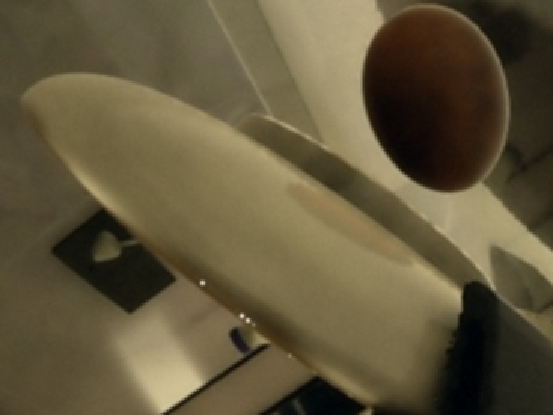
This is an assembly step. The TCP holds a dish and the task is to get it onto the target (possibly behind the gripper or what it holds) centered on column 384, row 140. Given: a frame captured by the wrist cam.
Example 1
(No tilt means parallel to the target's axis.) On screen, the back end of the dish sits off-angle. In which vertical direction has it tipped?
Down
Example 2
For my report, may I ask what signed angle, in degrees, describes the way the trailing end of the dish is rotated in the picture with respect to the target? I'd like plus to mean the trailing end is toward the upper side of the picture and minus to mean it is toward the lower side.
-19.6°
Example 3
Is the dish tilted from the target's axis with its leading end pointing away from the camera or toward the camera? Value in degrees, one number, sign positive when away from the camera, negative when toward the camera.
2.1
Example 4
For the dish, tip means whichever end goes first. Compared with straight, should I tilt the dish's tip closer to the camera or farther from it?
Closer to the camera.
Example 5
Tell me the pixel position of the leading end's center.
[370, 211]
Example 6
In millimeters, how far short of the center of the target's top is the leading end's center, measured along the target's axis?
14.8 mm
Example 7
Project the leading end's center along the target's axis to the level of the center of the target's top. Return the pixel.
[413, 182]
